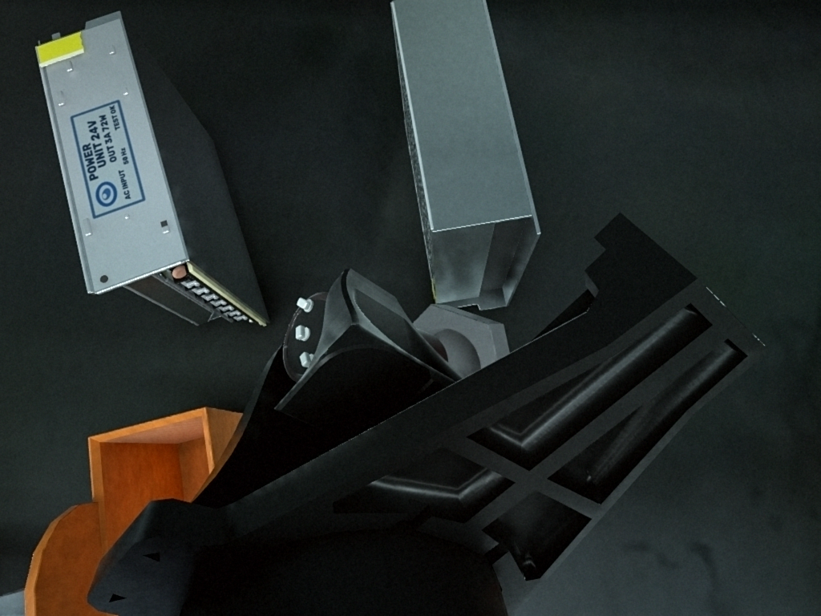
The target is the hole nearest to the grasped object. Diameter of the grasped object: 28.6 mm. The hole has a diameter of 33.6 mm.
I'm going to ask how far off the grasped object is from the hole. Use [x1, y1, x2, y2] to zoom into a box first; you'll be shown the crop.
[270, 170, 550, 450]
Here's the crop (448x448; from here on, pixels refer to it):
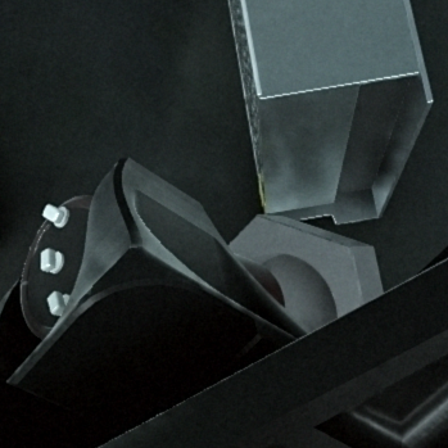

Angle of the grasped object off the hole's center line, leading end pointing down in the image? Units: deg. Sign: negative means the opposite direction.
18

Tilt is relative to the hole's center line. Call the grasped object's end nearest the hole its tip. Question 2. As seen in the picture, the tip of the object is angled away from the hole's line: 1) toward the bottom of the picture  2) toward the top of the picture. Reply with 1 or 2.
1

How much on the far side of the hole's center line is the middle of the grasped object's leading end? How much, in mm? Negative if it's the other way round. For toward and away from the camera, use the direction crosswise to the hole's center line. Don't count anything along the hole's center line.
-3.4

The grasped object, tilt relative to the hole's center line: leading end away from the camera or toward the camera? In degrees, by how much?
toward, 12°

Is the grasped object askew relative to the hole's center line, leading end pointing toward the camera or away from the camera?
toward

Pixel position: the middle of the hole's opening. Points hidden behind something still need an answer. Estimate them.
(276, 317)

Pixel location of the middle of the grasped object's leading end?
(238, 322)

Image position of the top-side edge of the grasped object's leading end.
(241, 263)

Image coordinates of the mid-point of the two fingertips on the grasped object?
(100, 253)

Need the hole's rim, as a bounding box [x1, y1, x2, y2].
[220, 253, 337, 383]

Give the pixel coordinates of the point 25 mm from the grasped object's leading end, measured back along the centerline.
(159, 297)

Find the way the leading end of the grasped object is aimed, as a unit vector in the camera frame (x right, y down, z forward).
[0.67, 0.30, 0.68]

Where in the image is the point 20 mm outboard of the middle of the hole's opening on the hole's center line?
(240, 324)

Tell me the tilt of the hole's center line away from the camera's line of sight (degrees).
26°

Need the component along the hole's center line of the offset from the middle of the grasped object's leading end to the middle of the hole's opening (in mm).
26.8 mm

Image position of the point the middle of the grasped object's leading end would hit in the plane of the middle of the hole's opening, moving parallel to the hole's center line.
(288, 314)
